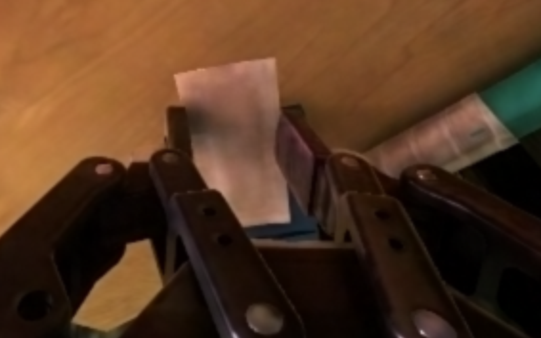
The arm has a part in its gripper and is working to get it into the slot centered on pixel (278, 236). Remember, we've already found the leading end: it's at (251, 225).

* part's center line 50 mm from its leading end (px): (238, 153)
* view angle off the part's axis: 33.1 deg
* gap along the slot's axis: 14 mm
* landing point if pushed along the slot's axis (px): (255, 239)
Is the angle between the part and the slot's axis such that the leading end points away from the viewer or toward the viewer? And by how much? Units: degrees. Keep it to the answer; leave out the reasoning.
toward, 5.9 deg
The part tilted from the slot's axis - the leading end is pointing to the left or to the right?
left
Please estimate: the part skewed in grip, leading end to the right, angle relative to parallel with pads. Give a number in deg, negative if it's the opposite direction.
14.3
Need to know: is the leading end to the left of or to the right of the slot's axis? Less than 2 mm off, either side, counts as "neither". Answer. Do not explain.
left
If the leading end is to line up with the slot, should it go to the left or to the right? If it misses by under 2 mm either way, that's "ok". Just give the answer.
right
